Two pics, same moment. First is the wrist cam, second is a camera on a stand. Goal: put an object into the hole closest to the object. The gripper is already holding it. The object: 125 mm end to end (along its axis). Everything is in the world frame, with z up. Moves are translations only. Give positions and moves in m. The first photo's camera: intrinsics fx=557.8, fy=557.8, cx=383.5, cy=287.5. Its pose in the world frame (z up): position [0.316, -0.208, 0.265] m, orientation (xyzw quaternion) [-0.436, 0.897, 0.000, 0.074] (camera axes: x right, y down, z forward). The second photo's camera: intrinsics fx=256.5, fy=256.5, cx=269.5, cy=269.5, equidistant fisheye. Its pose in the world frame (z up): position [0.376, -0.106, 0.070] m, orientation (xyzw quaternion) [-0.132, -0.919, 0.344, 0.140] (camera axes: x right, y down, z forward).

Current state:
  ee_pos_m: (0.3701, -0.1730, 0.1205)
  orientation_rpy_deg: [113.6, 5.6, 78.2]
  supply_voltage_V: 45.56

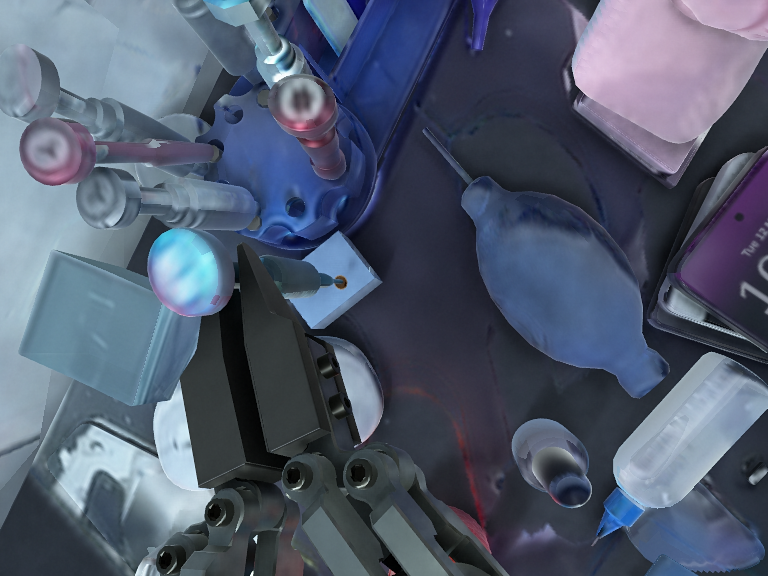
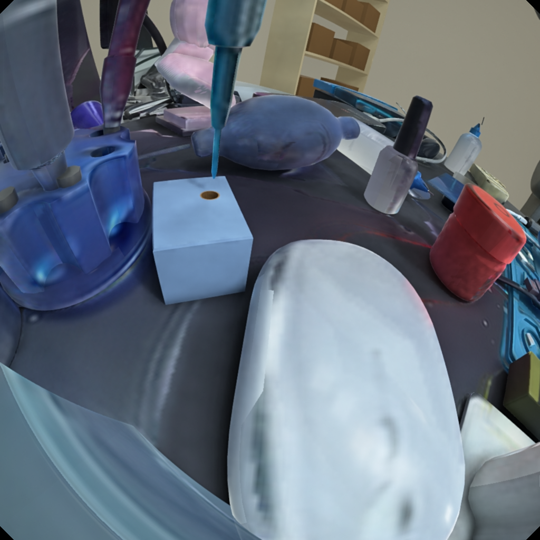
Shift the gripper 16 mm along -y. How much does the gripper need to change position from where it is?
(0.0000, -0.0160, 0.0000)
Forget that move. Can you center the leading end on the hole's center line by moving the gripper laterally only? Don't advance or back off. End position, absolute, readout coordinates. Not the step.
(0.3715, -0.1714, 0.1205)
